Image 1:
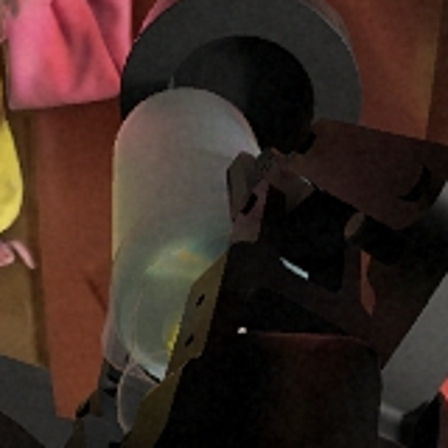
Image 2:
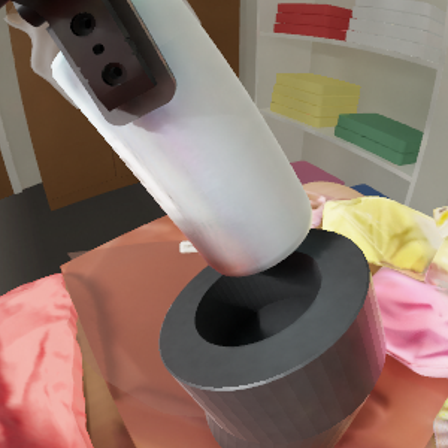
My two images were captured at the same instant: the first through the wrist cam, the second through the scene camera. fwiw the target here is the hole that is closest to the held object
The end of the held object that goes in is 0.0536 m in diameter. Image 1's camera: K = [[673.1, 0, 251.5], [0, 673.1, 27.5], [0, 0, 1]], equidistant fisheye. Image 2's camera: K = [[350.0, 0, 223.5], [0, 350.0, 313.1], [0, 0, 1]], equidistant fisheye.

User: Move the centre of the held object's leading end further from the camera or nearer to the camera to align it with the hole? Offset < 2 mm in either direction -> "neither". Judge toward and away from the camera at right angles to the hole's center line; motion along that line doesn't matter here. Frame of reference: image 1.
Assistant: nearer
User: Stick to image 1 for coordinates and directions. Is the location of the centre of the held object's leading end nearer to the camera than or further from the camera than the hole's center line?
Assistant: further
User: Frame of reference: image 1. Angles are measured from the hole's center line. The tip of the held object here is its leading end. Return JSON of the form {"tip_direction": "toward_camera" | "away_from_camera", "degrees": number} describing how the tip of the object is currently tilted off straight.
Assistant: {"tip_direction": "away_from_camera", "degrees": 5.1}
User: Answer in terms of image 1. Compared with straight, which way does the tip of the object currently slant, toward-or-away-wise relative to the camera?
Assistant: Away from the camera
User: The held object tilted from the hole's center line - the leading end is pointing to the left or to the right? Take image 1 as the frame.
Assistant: left
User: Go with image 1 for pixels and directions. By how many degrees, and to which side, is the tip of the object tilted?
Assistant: 8.2° to the left
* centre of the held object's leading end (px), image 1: (184, 151)
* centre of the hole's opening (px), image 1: (240, 106)
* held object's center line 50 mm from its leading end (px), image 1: (196, 211)
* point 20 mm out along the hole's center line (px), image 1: (241, 127)
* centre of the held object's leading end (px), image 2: (260, 234)
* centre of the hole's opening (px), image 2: (255, 293)
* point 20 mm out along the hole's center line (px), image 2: (234, 255)
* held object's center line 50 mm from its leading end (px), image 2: (199, 145)
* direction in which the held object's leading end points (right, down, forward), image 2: [0.52, 0.56, 0.64]
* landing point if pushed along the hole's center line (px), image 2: (271, 256)
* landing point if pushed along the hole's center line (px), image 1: (186, 136)
